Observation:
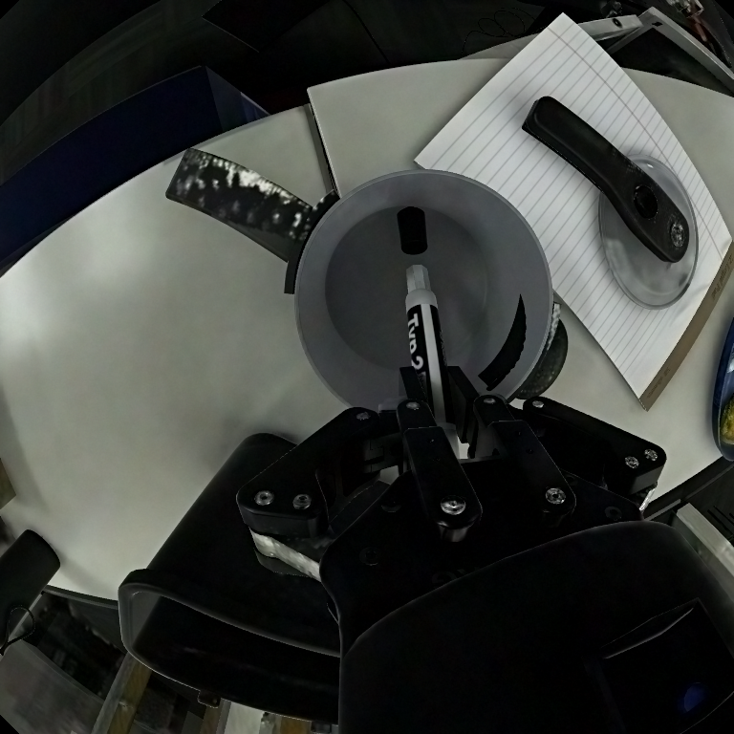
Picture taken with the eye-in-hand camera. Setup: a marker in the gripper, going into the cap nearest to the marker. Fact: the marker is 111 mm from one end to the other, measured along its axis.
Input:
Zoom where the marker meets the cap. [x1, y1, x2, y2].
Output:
[330, 200, 490, 360]
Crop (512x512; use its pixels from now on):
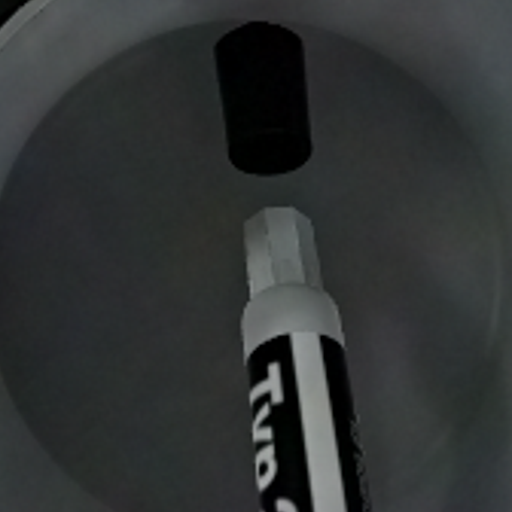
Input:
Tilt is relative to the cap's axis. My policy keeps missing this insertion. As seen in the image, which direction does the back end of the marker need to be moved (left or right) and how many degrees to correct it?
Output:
Left, 2.3 degrees
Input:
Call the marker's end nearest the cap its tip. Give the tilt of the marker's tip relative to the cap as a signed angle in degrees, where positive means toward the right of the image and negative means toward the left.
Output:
-2.3°
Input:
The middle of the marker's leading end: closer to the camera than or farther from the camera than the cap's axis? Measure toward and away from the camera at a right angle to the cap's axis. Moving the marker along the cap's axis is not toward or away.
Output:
farther
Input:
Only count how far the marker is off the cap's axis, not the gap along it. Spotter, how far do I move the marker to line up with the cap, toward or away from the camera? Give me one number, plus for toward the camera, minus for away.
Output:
+4 mm
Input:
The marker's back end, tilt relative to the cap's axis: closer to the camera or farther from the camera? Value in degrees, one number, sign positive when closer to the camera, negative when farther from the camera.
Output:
12.6
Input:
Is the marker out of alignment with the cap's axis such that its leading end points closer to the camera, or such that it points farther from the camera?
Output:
farther
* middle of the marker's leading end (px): (276, 230)
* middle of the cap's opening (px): (270, 153)
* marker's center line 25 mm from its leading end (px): (292, 337)
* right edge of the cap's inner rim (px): (305, 150)
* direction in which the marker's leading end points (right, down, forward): [-0.03, -0.88, 0.46]
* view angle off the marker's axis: 47.4°
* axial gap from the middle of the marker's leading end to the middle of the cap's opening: 15 mm
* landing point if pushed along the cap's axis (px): (269, 164)
